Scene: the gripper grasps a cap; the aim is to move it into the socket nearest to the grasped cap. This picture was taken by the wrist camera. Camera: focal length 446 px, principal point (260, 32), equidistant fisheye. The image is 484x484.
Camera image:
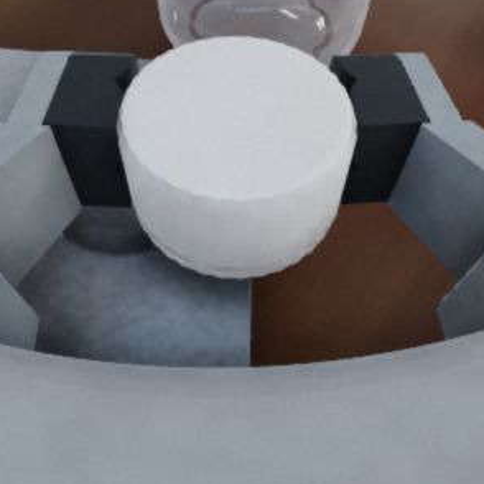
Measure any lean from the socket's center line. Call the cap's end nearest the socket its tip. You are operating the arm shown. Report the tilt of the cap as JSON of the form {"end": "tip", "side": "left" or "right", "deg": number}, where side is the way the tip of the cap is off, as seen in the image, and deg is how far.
{"end": "tip", "side": "left", "deg": 2.3}
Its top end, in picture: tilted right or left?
right
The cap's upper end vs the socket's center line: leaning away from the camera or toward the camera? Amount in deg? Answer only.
9.5° away
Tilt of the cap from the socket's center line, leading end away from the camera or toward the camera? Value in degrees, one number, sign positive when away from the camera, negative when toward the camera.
-9.5
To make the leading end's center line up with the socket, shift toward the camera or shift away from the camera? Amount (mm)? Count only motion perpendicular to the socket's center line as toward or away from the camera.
13 mm away
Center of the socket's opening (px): (119, 170)
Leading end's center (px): (235, 187)
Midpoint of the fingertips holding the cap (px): (234, 81)
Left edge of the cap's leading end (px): (134, 206)
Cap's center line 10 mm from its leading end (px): (236, 145)
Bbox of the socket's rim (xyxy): [36, 99, 207, 254]
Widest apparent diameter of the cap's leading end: 203 px
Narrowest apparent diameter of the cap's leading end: 163 px
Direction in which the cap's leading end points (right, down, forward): [-0.05, 0.82, 0.57]
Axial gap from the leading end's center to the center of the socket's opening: 9 mm
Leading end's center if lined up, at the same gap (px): (108, 143)
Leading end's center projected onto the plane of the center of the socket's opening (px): (235, 210)
